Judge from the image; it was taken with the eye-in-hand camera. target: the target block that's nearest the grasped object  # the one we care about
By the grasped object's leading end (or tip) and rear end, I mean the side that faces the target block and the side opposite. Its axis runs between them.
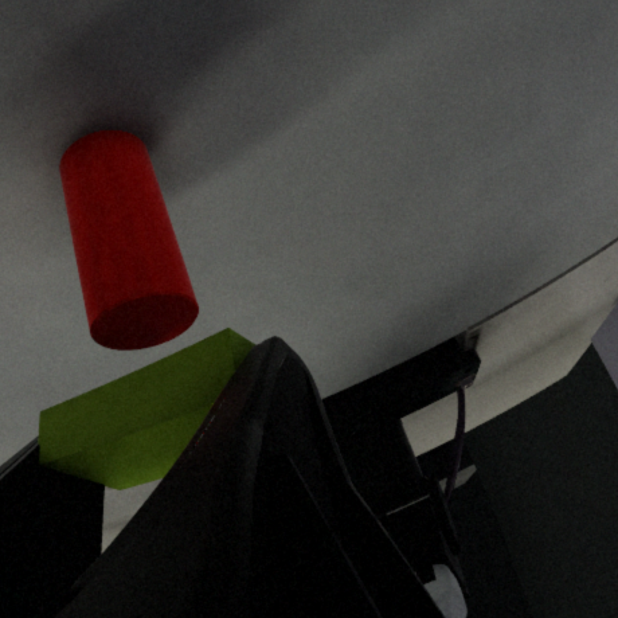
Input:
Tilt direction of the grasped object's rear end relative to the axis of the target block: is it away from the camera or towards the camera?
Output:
towards
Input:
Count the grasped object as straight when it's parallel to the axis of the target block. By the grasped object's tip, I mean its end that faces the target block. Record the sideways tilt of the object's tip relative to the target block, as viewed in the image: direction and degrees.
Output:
Right, 10°
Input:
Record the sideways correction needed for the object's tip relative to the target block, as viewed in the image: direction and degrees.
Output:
Left, 10°
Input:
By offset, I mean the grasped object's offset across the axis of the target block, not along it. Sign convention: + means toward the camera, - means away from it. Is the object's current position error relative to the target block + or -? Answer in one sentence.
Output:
The error is -.
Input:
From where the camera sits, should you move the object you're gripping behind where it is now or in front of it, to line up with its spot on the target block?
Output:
In front
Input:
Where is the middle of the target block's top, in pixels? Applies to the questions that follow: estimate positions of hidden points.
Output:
(145, 324)
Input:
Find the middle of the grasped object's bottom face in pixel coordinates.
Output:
(164, 395)
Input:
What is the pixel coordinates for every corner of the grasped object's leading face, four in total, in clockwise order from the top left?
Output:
(39, 411), (228, 326), (298, 370), (118, 441)
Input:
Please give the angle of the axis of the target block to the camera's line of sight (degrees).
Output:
62°
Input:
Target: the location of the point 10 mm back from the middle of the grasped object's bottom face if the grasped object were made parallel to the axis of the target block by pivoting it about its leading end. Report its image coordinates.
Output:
(175, 438)
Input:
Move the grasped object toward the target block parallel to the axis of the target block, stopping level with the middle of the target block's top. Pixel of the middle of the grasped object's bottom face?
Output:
(147, 328)
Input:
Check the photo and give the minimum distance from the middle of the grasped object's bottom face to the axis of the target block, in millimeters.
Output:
2.0 mm
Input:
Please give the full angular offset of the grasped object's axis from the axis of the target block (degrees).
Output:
11°
